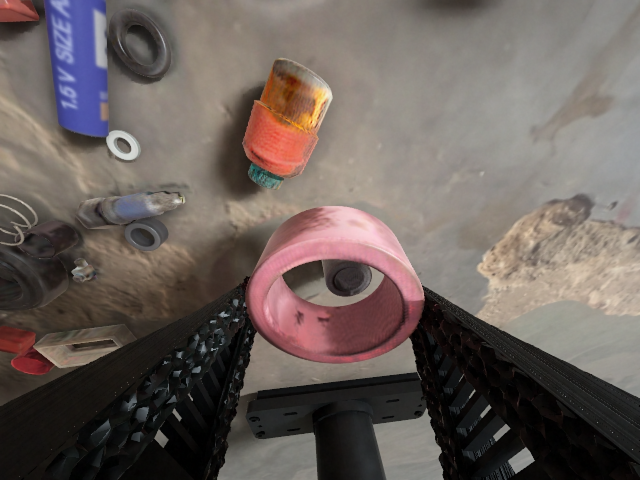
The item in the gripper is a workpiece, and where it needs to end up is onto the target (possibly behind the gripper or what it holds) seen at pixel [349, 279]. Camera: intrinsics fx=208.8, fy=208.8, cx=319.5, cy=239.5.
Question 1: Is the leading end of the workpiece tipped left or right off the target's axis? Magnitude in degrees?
Right, 8°
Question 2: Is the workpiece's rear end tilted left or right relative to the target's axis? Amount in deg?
Left, 8°
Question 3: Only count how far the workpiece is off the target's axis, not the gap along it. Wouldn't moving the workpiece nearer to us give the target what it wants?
No
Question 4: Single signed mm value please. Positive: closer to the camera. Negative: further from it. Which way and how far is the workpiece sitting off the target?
16.7
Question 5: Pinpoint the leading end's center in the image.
(332, 269)
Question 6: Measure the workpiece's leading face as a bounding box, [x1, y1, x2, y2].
[264, 204, 402, 315]
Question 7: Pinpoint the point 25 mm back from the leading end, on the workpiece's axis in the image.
(332, 307)
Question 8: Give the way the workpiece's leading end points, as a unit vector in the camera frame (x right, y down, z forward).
[0.04, -0.51, 0.86]
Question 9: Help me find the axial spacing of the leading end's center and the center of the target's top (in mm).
7.2 mm
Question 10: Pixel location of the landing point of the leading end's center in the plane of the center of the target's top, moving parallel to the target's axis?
(330, 261)
